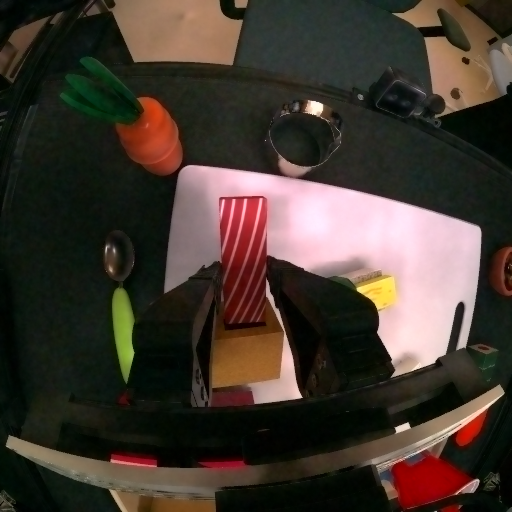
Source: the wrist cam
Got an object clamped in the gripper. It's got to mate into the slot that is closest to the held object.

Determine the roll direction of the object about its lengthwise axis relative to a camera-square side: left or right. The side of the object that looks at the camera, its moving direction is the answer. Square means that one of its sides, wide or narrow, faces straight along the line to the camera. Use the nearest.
right
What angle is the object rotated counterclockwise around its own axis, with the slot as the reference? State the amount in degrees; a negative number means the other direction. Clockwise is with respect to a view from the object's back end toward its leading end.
-3
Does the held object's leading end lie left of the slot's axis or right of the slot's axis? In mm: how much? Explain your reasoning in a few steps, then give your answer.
Leading end at (244, 318), slot at (244, 322)
Gap along the axis ≈ 2.6 mm
Pushed straight in, it lands at (244, 322)
Its miss has a component of 0.2 px right
Scale that way ≈ 1.56 px/mm
Offset = 0.2 / 1.56 = 0.1 mm
Final answer: right, 0.1 mm
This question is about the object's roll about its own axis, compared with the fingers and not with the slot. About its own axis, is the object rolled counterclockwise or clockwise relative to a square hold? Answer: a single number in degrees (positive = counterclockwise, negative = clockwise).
3
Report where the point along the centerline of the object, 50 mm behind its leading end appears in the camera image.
(243, 243)
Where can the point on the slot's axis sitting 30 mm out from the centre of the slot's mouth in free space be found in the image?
(243, 281)
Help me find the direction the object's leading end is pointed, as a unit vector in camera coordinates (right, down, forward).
[0.00, 0.94, 0.35]
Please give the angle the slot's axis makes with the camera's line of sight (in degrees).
52 degrees
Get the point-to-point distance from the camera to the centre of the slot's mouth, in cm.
16.5 cm
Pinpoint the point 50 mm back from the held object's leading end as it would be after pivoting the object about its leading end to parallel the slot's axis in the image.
(243, 244)
